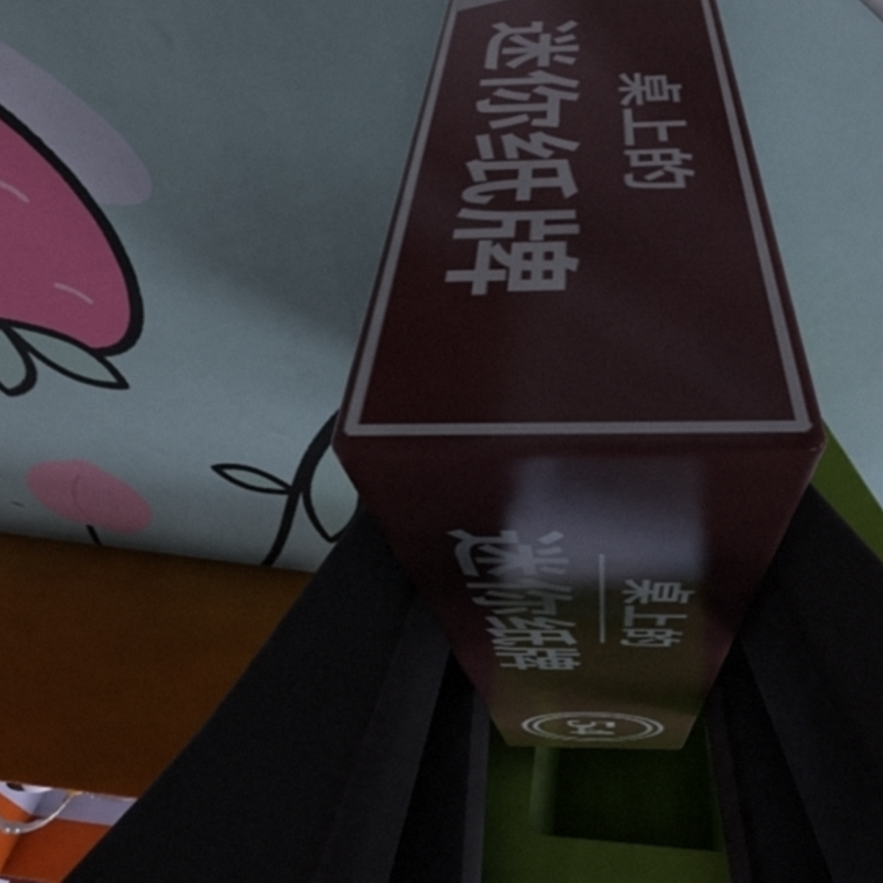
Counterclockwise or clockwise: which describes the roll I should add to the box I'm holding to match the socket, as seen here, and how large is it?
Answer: Clockwise, 3.2°.

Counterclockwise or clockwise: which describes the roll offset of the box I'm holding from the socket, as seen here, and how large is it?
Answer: Counterclockwise, 3.2°.

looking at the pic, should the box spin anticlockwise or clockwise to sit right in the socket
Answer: clockwise

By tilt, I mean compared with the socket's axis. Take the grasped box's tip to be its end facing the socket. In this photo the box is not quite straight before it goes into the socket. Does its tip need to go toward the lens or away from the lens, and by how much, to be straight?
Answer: Toward the lens, 9.2°

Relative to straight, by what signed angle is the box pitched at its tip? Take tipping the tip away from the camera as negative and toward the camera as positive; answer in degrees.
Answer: -9.2°

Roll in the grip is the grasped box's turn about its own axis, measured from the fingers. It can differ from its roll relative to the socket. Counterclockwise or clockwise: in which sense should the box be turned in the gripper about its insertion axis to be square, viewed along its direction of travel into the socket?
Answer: Counterclockwise

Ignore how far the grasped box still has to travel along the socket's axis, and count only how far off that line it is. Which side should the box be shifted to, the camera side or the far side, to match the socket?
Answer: The camera side, 4.4 mm.

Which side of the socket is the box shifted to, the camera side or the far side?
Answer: The far side, 4.4 mm.

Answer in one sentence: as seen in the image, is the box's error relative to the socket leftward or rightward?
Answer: Its error is leftward.

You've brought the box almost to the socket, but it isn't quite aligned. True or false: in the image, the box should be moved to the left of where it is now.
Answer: False
